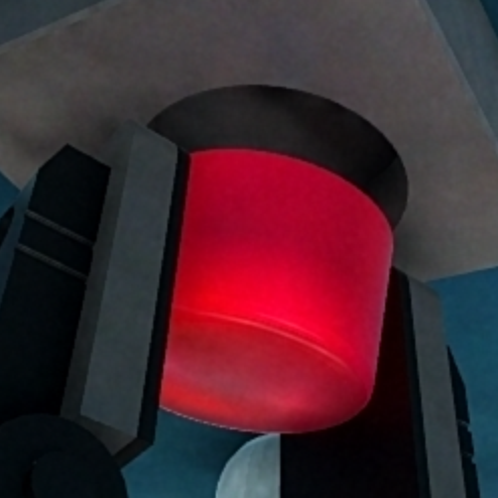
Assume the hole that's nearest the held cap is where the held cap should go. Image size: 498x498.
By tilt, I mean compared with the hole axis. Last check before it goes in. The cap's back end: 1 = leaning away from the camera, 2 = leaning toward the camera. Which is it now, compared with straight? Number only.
1
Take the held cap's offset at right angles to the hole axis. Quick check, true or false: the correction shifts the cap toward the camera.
True
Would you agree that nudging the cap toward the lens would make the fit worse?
No
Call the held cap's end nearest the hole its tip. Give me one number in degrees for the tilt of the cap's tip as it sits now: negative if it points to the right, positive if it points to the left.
-3.1°
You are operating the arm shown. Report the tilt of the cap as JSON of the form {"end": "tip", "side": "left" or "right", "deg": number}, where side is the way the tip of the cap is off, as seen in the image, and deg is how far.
{"end": "tip", "side": "right", "deg": 3.1}
